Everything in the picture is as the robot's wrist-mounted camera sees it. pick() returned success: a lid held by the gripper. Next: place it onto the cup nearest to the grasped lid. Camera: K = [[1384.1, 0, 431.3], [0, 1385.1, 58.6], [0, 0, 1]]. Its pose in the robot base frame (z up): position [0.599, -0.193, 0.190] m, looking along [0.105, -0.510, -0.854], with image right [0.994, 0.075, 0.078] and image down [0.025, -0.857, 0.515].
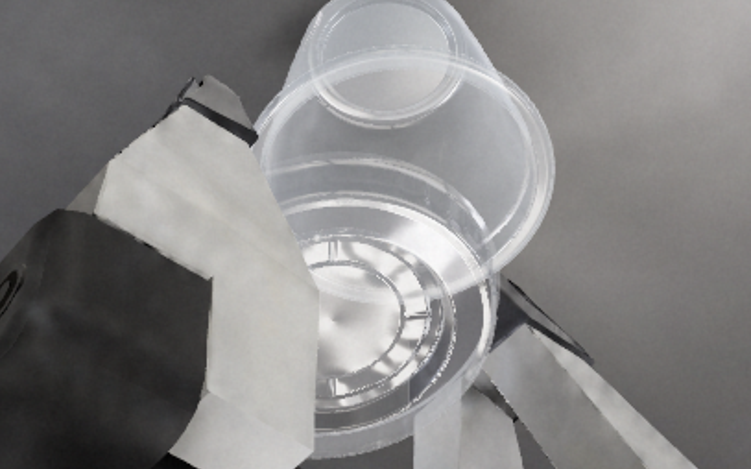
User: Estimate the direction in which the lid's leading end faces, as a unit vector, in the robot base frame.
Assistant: [-0.08, -0.08, -0.99]
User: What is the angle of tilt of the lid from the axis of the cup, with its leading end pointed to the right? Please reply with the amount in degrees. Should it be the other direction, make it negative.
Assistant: -5
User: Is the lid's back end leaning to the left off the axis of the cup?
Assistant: no
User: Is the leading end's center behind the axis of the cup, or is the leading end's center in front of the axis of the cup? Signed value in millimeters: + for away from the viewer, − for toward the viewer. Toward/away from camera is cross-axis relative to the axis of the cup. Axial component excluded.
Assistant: +11.1
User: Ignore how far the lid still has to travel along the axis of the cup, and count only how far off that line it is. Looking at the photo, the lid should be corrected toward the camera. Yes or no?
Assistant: Yes
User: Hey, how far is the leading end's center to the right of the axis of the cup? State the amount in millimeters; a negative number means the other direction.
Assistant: -10.4
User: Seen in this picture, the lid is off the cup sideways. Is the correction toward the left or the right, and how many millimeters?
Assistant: Toward the right, 10.4 mm
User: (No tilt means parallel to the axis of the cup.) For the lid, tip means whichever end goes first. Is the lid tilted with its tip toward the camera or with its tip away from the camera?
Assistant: It's tilted 4° with its tip away from the camera.
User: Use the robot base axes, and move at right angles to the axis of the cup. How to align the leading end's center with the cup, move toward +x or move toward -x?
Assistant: +x
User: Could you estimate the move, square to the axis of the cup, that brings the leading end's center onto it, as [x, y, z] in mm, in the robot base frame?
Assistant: [9.3, 12.1, 0.0]
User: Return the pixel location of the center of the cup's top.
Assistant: x=399, y=186
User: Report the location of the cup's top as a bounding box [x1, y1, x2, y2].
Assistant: [242, 52, 554, 306]
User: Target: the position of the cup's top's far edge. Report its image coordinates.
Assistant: x=404, y=308
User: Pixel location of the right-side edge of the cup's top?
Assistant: x=557, y=176
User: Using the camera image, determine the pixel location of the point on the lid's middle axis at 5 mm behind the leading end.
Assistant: x=333, y=323
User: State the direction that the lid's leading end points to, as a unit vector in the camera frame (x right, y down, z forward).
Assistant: [-0.16, -0.45, 0.88]
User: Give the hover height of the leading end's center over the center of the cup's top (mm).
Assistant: 9.8
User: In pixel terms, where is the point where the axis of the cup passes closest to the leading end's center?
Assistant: x=403, y=230
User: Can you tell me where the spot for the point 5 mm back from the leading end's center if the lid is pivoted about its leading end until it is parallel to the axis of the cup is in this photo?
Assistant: x=330, y=325
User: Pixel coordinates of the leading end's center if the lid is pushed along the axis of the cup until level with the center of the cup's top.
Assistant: x=328, y=254
